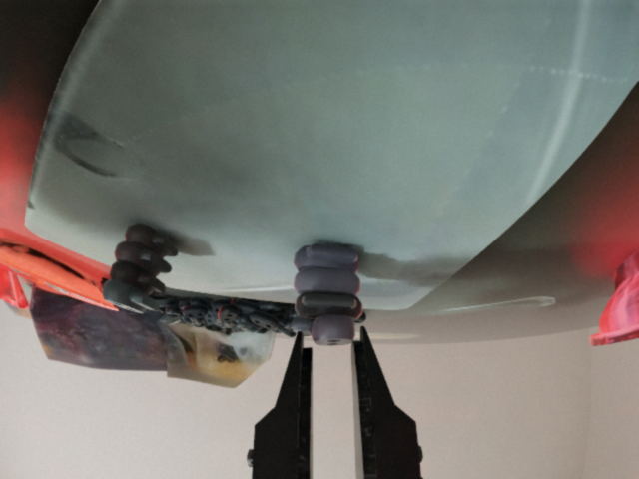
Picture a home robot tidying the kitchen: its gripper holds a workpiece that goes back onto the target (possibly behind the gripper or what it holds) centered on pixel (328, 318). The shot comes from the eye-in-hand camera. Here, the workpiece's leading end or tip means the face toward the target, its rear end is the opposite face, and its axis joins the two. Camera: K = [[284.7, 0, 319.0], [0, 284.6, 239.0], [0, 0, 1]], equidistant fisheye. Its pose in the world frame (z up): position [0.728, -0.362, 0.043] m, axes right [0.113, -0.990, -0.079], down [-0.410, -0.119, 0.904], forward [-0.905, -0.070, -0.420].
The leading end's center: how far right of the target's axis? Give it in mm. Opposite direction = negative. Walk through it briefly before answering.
Leading end at (332, 321), target at (328, 318)
Gap along the axis ≈ 0.9 mm
Pushed straight on, it lands at (333, 318)
Its miss has a component of 5.0 px right
Scale that way ≈ 3.07 px/mm
Offset = 5.0 / 3.07 = 1.6 mm
Answer: 1.6
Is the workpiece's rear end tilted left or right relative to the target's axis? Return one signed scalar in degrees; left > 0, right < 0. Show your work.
Leading end at (332, 321)
10 mm back along its center line: (333, 351)
If it were straight, that would be at (330, 351)
The difference has a component of 2.8 px right
At about 3.16 px/mm, that's 2.8 / 3.16 = 0.9 mm
Its rear end leans asin(0.9 / 10) = 5° that way, so its leading end points left
Answer: -5
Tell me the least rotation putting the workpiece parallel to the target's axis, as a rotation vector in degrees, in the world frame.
[-5, -3, 0]
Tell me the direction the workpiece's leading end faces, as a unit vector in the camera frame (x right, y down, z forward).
[-0.01, -0.89, 0.46]
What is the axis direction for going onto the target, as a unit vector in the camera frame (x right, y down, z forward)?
[0.08, -0.90, 0.42]
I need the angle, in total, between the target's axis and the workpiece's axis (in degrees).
6 deg
